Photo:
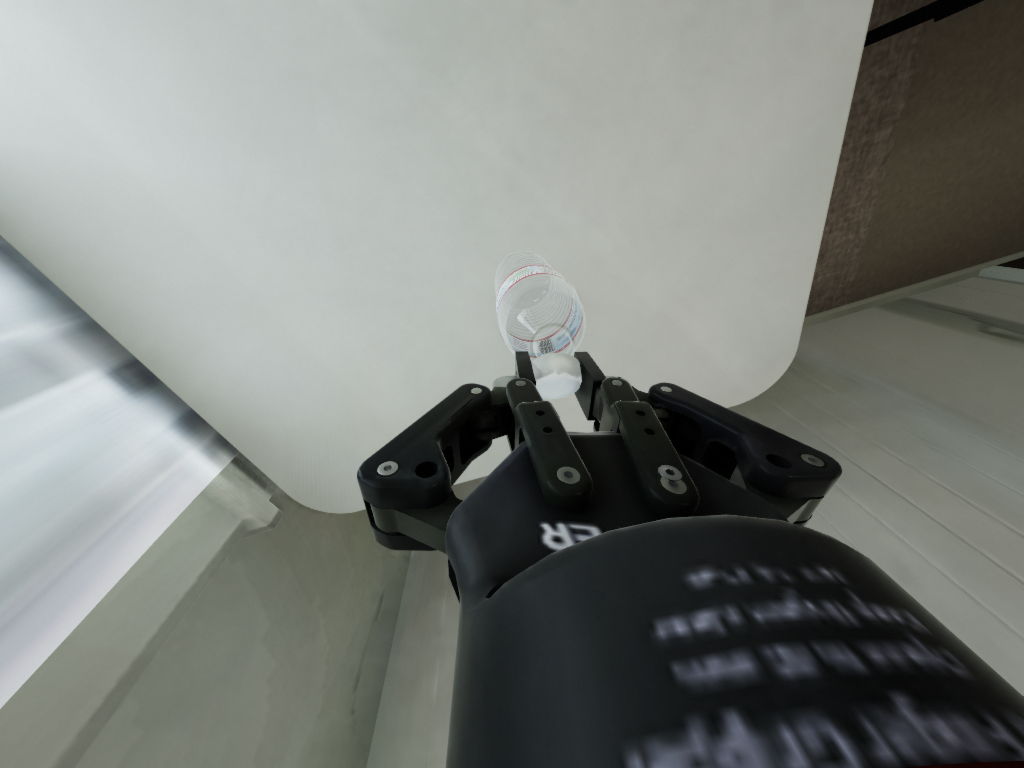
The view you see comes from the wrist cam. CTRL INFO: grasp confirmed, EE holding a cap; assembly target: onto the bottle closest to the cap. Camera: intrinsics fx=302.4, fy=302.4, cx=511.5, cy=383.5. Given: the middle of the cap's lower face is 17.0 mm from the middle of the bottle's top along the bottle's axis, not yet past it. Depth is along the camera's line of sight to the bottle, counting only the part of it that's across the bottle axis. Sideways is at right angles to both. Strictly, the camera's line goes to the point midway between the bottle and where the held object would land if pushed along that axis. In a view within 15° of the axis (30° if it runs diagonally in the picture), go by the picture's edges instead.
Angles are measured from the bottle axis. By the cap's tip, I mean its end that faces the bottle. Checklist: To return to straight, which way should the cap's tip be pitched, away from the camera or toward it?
The tip should be pitched 24° away from the camera.

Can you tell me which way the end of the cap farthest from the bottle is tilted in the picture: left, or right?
Left

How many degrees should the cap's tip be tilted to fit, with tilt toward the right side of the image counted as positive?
-12°

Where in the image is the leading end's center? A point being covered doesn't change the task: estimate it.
(552, 368)

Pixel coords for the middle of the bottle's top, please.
(555, 352)

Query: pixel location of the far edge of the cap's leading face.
(560, 381)

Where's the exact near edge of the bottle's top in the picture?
(548, 335)

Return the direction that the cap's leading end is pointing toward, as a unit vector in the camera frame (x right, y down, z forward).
[-0.04, -0.84, 0.53]

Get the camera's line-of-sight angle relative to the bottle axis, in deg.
28°

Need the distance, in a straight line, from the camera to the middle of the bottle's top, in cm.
17.8 cm

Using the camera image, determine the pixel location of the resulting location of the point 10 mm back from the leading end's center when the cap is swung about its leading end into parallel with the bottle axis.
(556, 378)

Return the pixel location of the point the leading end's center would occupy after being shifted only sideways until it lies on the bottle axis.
(561, 365)

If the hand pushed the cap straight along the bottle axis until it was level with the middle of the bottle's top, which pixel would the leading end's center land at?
(547, 354)
